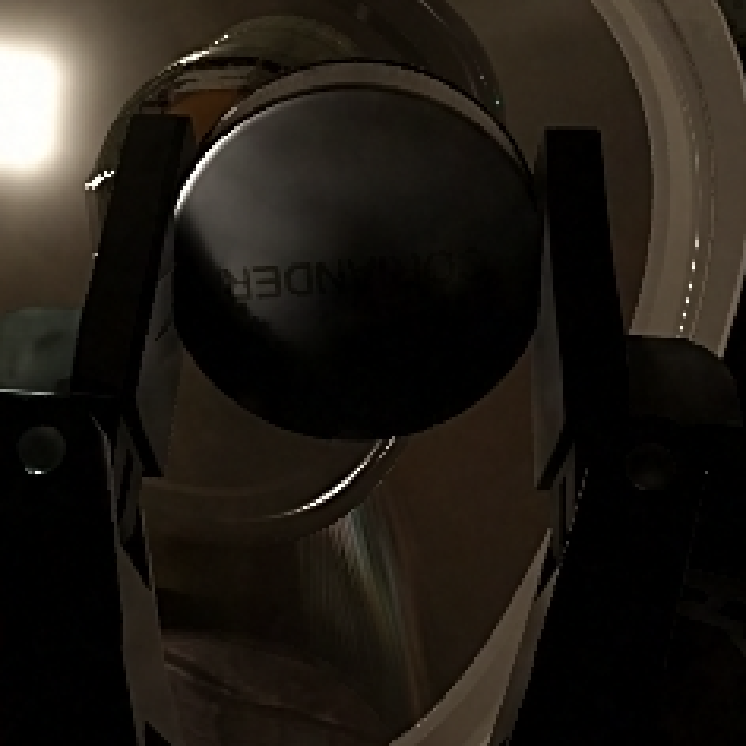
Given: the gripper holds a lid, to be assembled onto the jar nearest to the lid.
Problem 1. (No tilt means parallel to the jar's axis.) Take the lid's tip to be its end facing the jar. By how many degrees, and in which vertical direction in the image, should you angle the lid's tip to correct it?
3° down
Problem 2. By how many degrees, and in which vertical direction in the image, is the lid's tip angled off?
3° up
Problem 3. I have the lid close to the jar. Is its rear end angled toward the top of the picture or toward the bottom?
Bottom
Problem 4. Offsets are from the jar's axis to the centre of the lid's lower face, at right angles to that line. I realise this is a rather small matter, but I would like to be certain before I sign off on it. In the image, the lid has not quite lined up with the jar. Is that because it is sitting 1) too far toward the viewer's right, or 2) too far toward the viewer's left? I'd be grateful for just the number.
1
